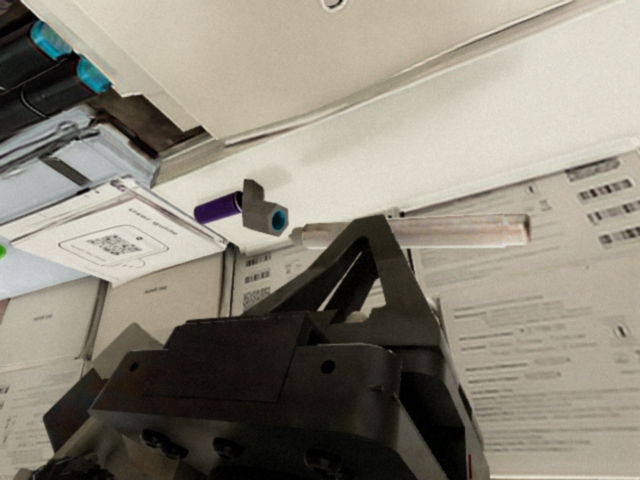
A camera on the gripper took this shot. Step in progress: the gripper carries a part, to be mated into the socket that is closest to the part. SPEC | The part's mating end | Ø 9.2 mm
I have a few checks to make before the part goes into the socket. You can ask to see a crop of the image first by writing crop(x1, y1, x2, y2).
crop(250, 180, 350, 280)
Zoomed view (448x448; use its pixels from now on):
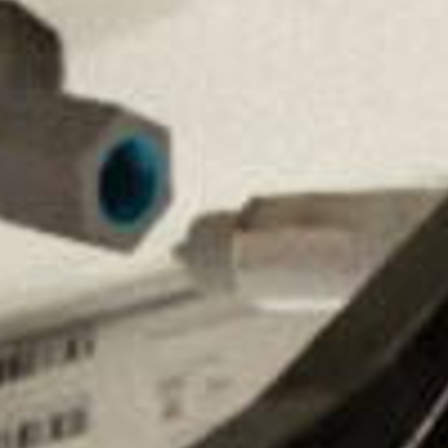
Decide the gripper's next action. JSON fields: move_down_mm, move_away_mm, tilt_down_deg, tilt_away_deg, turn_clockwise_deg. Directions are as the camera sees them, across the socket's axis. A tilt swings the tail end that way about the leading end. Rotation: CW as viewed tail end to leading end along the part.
{"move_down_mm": -6.9, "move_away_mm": 2.3, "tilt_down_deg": 12, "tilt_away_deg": 3, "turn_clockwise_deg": 0}
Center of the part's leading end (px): (173, 254)
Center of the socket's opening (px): (128, 182)
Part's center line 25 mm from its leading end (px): (357, 248)
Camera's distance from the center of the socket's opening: 19.4 cm
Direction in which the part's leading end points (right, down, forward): [-0.82, 0.02, 0.57]
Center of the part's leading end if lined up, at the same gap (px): (199, 198)
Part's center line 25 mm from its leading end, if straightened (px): (355, 300)
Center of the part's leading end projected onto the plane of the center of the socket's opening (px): (102, 235)
